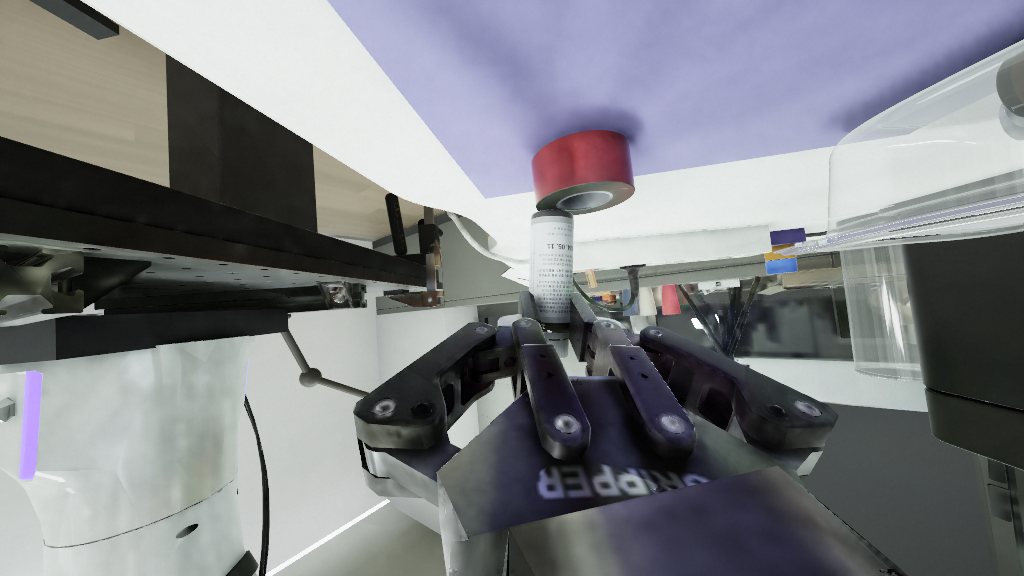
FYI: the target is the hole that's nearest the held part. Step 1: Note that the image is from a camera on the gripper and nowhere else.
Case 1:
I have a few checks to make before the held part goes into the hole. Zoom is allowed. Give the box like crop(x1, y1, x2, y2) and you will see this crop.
crop(410, 150, 670, 410)
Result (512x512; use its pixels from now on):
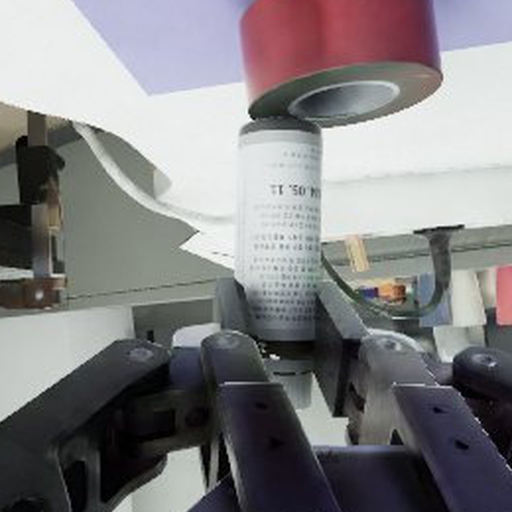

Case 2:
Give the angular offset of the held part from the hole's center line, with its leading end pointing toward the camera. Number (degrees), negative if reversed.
0

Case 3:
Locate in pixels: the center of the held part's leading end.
(280, 127)

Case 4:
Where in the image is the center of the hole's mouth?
(342, 102)

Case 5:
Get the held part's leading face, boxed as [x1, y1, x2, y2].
[238, 115, 322, 137]

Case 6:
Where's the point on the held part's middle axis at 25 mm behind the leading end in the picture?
(277, 215)

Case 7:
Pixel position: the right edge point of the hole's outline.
(393, 94)

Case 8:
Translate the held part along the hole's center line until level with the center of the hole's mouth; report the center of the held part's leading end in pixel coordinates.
(278, 113)
